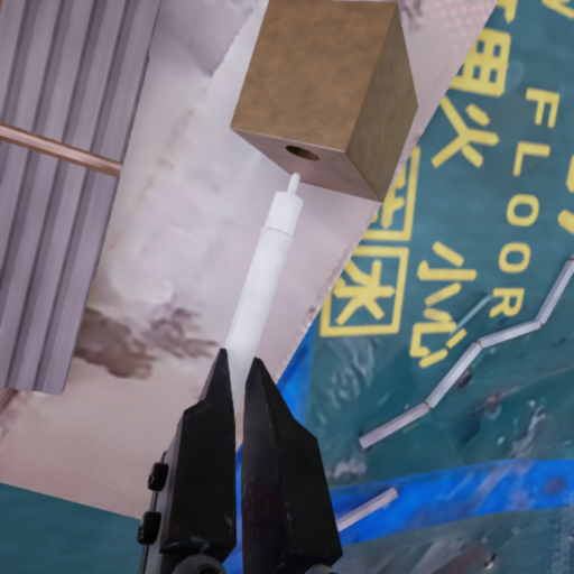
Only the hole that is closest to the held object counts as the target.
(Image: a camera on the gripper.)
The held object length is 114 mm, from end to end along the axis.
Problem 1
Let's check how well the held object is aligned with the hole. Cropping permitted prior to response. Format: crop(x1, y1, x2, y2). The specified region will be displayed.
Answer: crop(230, 90, 430, 290)
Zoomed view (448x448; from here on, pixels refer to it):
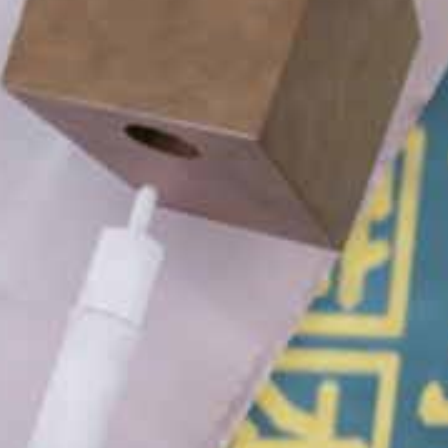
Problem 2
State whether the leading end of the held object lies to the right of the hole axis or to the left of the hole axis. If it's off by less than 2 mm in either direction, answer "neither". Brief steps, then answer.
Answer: Leading end at [150, 186], hole at [163, 142]
Gap along the axis ≈ 7.7 mm
Pushed straight in, it lands at [167, 135]
Its miss has a component of 2.3 px to the right
Scale that way ≈ 6.76 px/mm
Offset = 2.3 / 6.76 = 0.3 mm
So: neither
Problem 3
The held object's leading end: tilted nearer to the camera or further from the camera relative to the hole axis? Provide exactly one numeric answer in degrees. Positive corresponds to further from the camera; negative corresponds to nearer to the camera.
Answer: +9
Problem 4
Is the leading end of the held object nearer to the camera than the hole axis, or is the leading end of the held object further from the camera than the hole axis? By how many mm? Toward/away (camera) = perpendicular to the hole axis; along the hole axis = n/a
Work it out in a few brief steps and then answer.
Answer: Leading end at [150, 186], hole at [163, 142]
Gap along the axis ≈ 7.7 mm
Pushed straight in, it lands at [167, 135]
Its miss has a component of 8.3 px nearer to the camera
Scale that way ≈ 1.68 px/mm
Offset = 8.3 / 1.68 = 4.9 mm
So: Nearer, 4.9 mm
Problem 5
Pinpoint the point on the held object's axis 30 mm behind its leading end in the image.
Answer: [87, 380]
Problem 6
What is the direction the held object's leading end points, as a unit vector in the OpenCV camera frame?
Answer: [0.31, -0.95, 0.05]
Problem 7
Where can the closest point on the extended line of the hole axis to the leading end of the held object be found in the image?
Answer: [146, 191]
